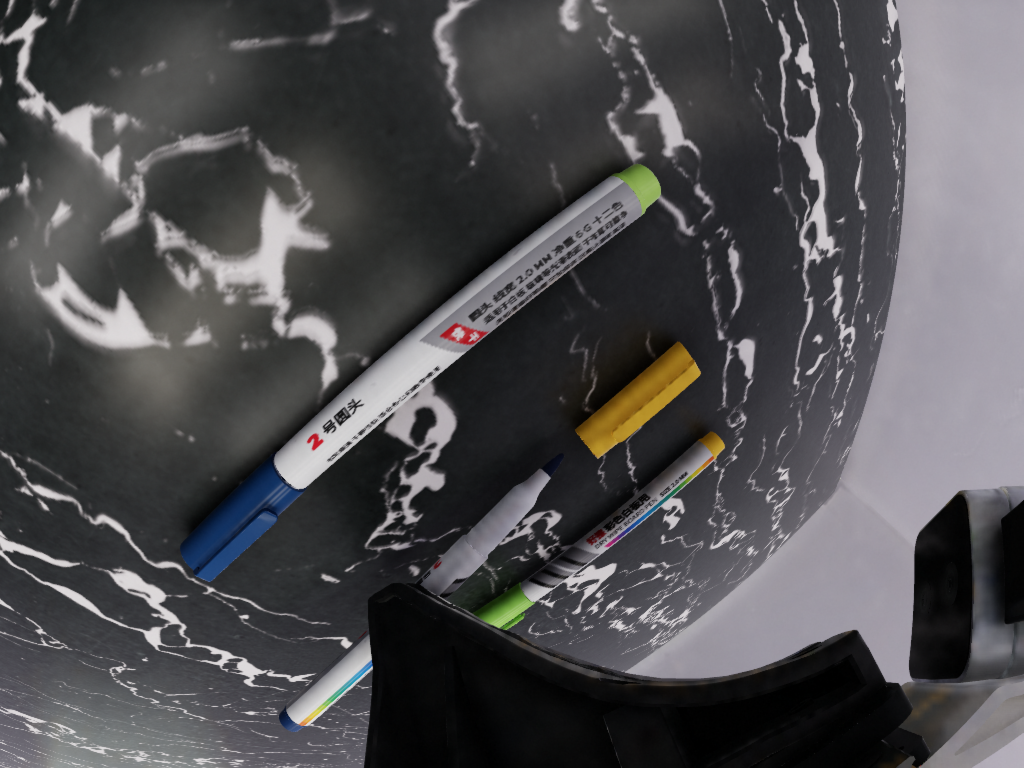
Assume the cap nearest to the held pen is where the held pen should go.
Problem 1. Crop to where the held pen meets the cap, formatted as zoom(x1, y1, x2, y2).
zoom(490, 420, 650, 580)
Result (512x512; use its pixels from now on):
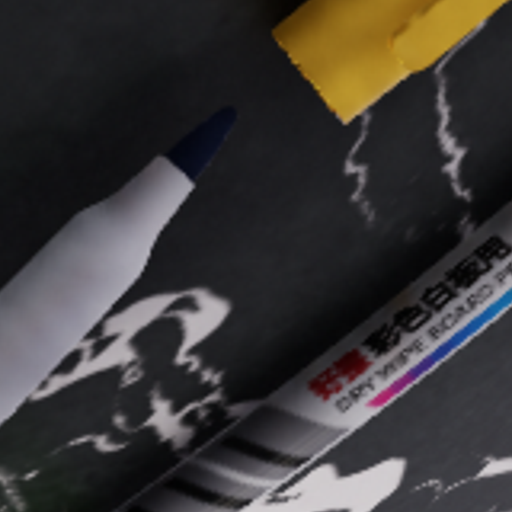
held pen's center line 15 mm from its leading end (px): [121, 230]
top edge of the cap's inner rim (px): [275, 38]

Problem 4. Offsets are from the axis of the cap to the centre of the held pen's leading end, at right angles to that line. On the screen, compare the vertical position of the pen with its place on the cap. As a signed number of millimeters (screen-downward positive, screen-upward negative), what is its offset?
-2.0 mm

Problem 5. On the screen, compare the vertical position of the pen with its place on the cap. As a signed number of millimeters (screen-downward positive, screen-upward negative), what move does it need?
+2.0 mm
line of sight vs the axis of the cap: 89°
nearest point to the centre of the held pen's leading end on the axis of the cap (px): [248, 125]
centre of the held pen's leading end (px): [234, 107]
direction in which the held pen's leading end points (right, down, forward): [0.68, -0.72, 0.11]
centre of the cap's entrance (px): [307, 78]
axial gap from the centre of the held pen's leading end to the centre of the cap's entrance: 6.8 mm

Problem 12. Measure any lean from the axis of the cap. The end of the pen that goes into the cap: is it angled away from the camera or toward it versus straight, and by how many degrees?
Away from the camera, 6°

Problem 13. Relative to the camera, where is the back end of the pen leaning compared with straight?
Toward the camera

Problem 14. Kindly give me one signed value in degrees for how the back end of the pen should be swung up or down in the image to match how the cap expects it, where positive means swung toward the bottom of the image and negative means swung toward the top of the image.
-9°
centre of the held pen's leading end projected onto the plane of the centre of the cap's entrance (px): [293, 60]
